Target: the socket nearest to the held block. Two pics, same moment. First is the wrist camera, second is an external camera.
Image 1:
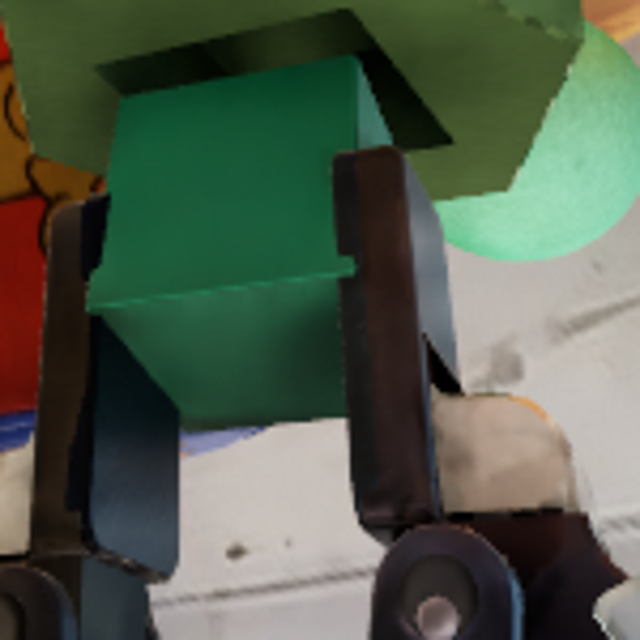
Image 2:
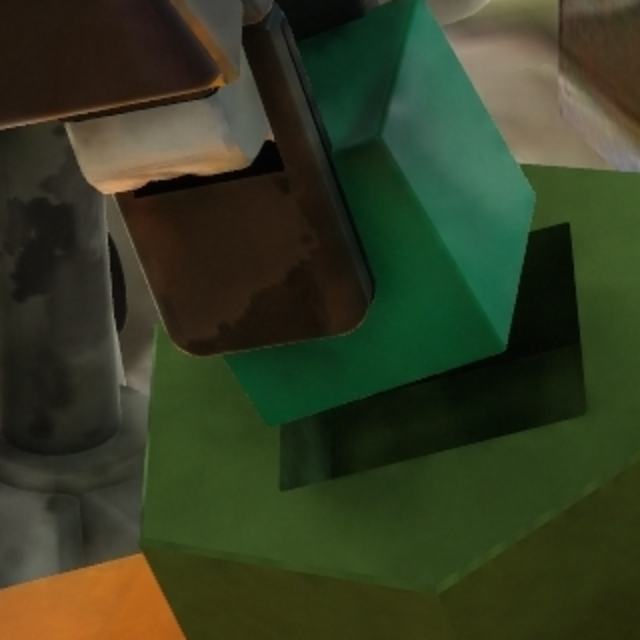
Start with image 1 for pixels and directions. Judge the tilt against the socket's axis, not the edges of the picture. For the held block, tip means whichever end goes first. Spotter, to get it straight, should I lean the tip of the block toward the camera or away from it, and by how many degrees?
Toward the camera, 11°
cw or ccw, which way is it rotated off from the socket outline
cw
